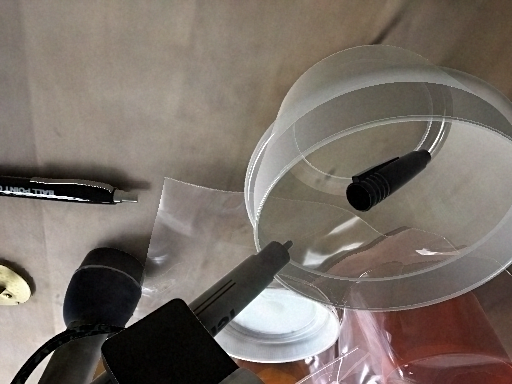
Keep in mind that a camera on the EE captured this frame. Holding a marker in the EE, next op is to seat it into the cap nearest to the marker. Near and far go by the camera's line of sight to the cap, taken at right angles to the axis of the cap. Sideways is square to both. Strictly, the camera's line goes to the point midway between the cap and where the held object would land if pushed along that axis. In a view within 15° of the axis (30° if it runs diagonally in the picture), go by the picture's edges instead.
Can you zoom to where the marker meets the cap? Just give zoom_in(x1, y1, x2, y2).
zoom_in(230, 140, 450, 360)
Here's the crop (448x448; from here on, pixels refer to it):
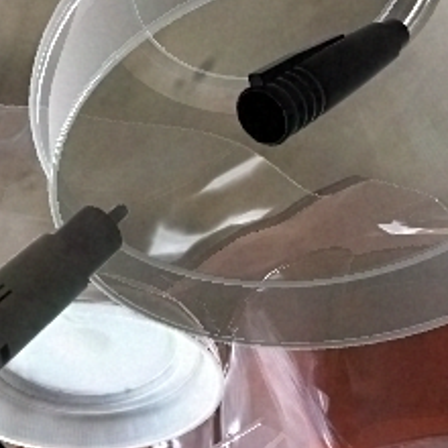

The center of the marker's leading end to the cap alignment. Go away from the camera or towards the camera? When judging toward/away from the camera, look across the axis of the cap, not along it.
Towards

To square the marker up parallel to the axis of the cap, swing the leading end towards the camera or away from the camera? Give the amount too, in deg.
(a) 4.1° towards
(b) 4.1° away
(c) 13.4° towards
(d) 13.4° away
a

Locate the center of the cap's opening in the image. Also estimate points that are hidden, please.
(261, 117)

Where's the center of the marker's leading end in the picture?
(125, 207)

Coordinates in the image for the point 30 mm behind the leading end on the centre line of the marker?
(2, 314)

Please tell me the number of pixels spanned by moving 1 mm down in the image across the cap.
5.3

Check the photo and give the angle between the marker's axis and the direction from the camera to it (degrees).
51.7°

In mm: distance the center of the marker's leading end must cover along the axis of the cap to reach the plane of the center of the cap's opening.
35.7 mm

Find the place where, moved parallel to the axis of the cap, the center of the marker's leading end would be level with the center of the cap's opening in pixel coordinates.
(253, 126)
